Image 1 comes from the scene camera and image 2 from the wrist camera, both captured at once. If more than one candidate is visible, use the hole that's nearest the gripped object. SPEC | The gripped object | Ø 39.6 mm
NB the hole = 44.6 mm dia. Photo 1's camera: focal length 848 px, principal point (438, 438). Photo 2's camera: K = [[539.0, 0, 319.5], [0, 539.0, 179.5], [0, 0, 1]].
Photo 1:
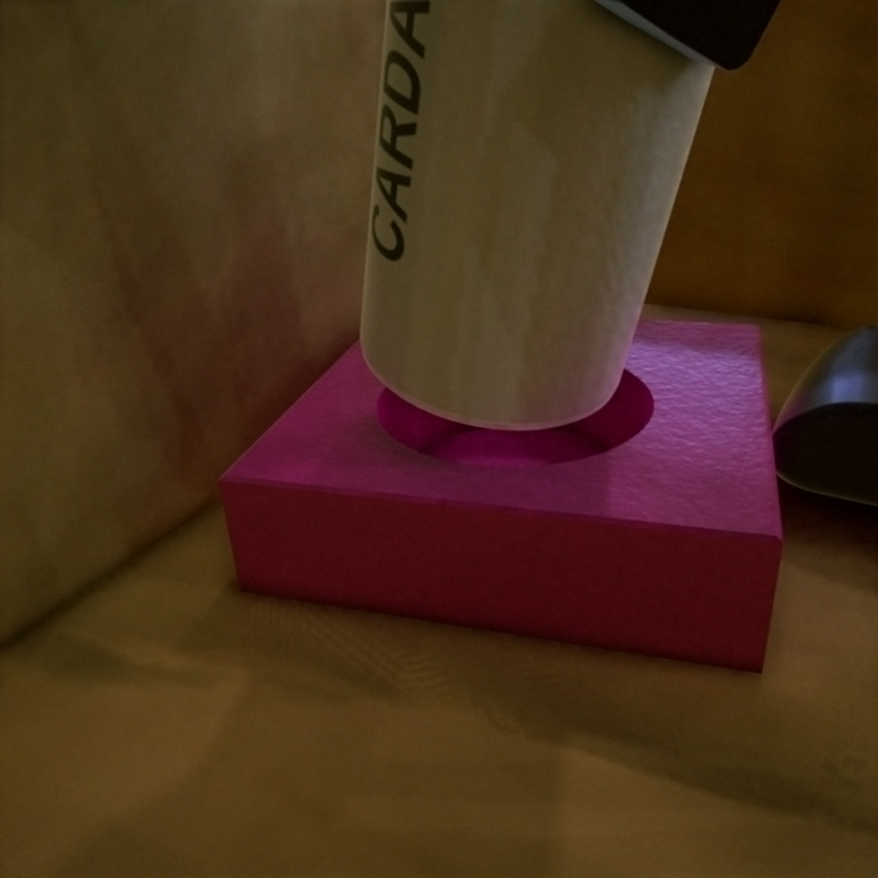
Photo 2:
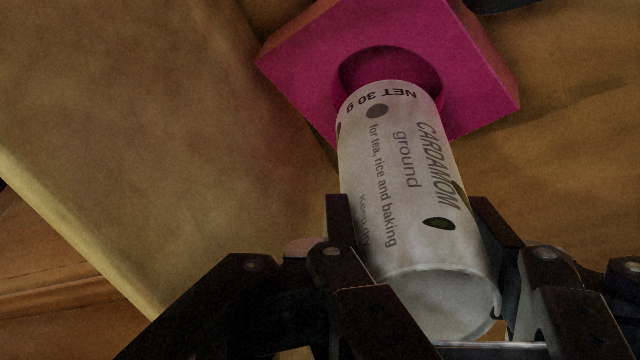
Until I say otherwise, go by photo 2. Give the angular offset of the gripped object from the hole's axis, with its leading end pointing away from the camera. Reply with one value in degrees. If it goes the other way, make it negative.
5
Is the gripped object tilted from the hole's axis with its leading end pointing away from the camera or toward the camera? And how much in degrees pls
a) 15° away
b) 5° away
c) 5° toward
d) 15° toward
b
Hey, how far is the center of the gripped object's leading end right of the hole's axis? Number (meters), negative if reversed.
0.0022
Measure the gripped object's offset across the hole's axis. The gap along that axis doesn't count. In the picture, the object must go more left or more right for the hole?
More left
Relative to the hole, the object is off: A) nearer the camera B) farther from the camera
B
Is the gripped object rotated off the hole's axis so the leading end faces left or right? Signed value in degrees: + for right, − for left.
-13
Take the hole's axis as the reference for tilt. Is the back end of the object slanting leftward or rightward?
It slants rightward.
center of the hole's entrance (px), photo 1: (513, 398)
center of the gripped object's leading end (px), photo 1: (489, 356)
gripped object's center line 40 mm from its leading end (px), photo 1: (540, 82)
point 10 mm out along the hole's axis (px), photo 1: (512, 341)
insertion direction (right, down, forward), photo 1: [0.05, 0.88, 0.46]
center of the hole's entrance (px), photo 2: (386, 96)
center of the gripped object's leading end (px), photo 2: (386, 122)
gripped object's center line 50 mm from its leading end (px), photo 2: (404, 211)
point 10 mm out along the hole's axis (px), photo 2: (382, 111)
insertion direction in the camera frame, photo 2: [0.21, -0.68, 0.71]
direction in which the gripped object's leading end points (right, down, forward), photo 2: [-0.02, -0.65, 0.76]
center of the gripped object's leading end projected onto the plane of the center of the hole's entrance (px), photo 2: (389, 108)
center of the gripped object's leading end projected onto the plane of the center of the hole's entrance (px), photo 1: (490, 412)
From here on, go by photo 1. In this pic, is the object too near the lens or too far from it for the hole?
Too near
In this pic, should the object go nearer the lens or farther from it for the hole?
Farther
